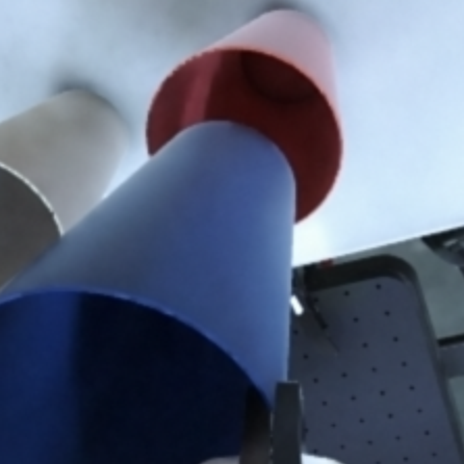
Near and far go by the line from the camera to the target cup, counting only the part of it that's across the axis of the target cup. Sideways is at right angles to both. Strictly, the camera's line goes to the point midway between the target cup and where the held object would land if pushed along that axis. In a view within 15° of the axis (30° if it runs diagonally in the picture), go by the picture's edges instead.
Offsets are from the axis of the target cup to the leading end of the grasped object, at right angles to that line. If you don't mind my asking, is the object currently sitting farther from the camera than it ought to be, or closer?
farther
